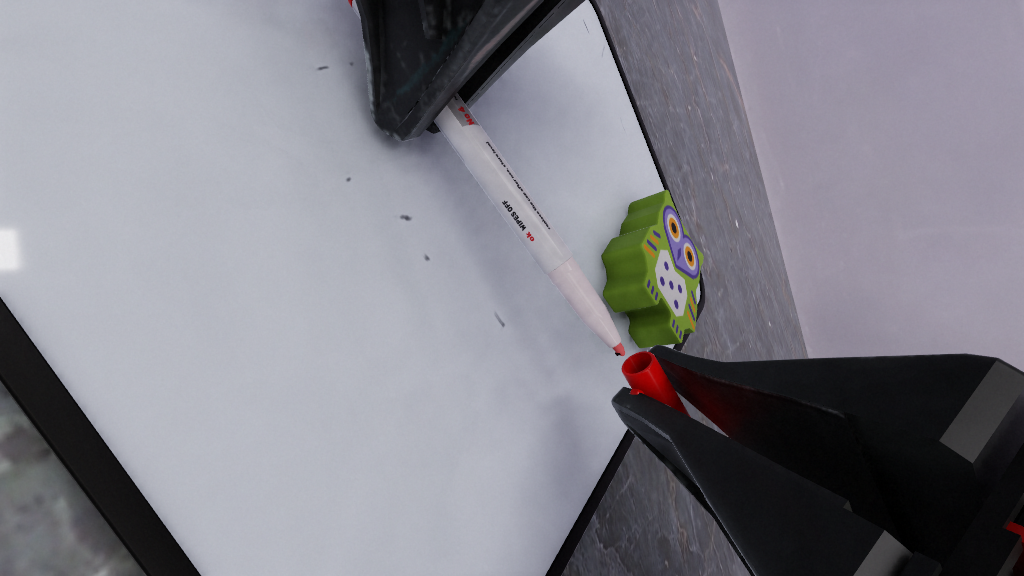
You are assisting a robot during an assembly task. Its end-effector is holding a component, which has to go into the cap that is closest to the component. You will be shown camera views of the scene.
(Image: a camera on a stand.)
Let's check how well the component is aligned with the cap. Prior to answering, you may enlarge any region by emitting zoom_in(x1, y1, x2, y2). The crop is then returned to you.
zoom_in(540, 250, 690, 400)
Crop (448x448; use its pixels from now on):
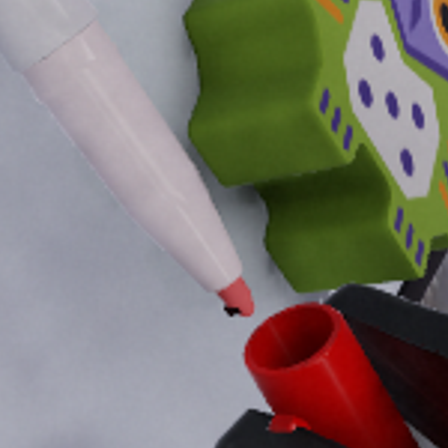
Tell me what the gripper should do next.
Tilt the component's back end 5 degrees right and 16 degrees closer to the camera, pivoting on its leading end. Move the component 2 mm right and 1 mm closer to the camera. Then slide it straight in.
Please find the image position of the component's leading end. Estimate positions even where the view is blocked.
(249, 315)
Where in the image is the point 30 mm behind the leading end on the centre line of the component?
(72, 68)
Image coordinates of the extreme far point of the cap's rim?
(277, 316)
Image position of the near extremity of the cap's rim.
(305, 360)
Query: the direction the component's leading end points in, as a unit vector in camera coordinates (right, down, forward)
[0.59, 0.81, 0.04]
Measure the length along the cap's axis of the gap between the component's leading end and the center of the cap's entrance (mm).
4 mm
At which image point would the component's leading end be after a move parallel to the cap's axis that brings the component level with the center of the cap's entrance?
(265, 342)
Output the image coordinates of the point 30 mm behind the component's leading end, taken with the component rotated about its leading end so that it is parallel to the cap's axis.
(102, 72)
